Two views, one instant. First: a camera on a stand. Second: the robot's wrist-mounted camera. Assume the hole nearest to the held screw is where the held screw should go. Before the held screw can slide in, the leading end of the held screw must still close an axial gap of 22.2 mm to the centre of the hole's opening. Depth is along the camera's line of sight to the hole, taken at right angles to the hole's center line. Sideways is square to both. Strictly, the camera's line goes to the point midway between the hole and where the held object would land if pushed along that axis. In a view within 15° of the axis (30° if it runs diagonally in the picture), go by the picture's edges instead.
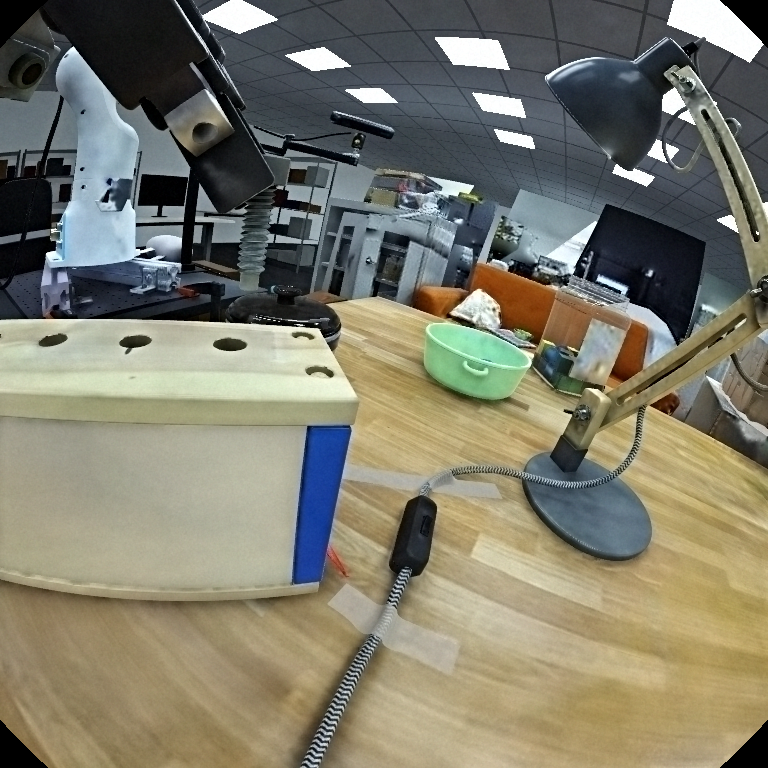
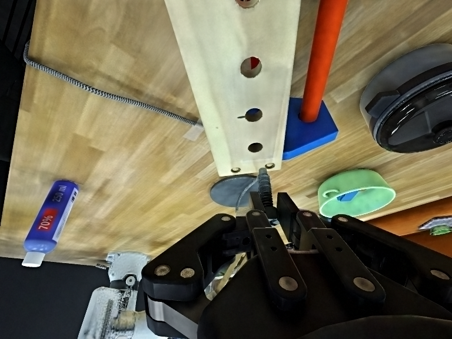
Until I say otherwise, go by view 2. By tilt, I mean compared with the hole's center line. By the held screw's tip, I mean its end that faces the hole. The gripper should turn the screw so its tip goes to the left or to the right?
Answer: So the tip goes to the left.
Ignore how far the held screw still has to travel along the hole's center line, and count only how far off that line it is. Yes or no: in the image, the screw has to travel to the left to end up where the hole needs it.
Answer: Yes
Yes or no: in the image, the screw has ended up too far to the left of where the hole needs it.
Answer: No
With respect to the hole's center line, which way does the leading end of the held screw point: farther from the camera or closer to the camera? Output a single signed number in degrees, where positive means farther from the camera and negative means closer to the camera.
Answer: 1
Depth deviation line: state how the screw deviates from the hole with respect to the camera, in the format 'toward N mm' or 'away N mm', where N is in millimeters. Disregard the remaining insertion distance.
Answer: away 6.1 mm
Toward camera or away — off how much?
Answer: 6.1 mm away from the camera.
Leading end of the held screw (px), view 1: [248, 288]
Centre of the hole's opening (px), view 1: [229, 344]
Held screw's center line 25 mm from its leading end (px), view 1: [256, 225]
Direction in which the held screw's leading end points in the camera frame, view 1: [-0.22, 0.85, 0.47]
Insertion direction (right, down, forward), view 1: [-0.22, 0.88, 0.42]
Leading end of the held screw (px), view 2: [262, 169]
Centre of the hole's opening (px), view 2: [255, 147]
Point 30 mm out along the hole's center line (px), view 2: [259, 173]
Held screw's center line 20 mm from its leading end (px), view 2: [264, 188]
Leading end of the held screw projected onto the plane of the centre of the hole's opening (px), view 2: [259, 151]
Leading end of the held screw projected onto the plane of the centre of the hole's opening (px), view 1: [243, 341]
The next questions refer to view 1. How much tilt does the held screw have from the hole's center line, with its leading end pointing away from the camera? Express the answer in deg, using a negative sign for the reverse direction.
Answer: 3
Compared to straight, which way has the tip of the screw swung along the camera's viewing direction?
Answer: Away from the camera
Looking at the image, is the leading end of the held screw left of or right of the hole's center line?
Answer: Right
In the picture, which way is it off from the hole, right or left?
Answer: right
